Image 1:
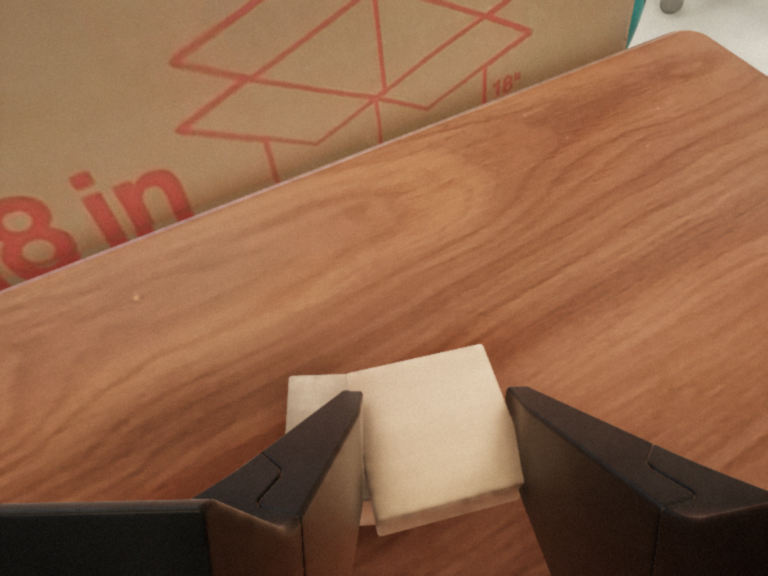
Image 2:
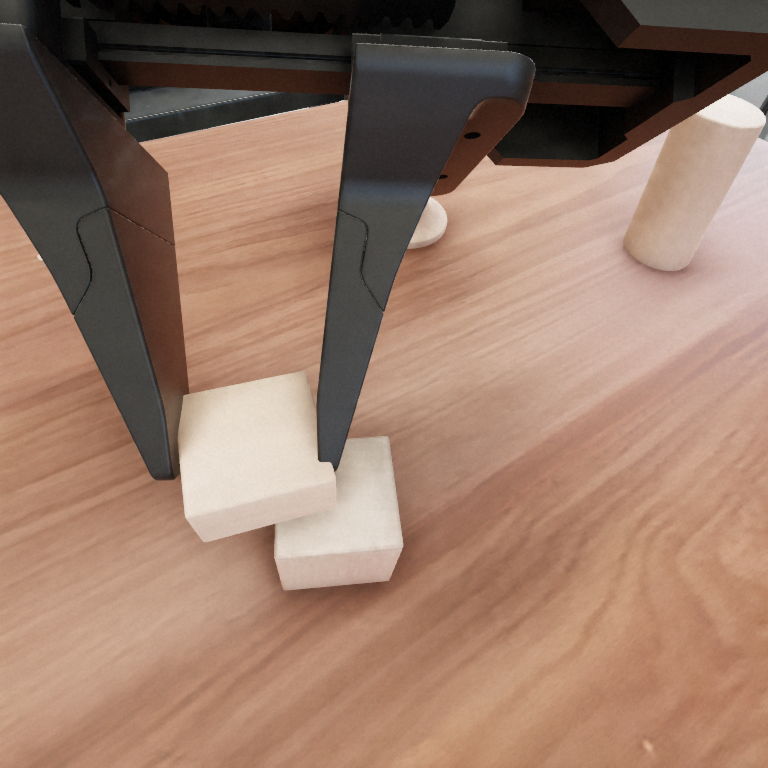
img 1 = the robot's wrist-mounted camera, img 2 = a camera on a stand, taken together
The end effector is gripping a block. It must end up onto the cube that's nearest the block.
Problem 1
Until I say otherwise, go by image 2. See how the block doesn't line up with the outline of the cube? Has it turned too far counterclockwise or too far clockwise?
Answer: counterclockwise
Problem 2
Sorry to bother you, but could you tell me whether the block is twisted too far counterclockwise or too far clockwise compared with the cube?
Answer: Counterclockwise
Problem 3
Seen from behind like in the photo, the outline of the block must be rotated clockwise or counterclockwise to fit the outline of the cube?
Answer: clockwise
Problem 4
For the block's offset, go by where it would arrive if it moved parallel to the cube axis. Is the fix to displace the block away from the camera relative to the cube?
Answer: No
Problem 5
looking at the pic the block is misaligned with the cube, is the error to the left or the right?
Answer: to the left
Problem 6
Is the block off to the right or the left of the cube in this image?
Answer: The left
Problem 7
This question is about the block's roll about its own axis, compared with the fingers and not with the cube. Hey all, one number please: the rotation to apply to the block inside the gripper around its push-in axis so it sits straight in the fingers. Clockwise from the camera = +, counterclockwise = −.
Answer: 13°
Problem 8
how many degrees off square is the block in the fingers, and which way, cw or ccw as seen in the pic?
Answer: 13° ccw
